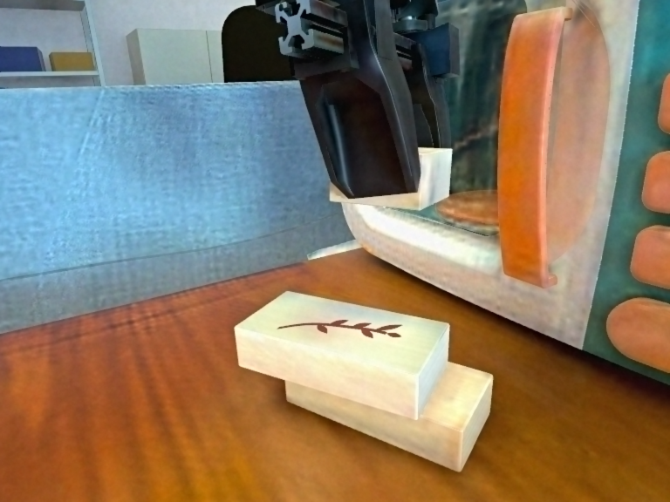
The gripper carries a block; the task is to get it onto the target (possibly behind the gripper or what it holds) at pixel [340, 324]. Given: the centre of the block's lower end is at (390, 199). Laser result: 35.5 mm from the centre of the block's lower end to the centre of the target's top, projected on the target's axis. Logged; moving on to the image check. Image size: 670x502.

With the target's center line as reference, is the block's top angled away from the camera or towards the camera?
away
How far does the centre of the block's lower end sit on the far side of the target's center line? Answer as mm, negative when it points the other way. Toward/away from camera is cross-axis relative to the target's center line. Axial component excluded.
19.5
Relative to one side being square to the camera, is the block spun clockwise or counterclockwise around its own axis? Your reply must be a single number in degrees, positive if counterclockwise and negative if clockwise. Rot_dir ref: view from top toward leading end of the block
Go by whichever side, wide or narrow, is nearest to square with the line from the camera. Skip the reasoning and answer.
-23
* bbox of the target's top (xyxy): [232, 289, 451, 375]
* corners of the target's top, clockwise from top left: (232, 326), (286, 289), (451, 322), (419, 375)
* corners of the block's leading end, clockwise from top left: (328, 201), (368, 190), (449, 196), (420, 210)
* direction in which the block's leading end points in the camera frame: [0.00, 0.96, 0.28]
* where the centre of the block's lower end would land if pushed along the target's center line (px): (390, 297)
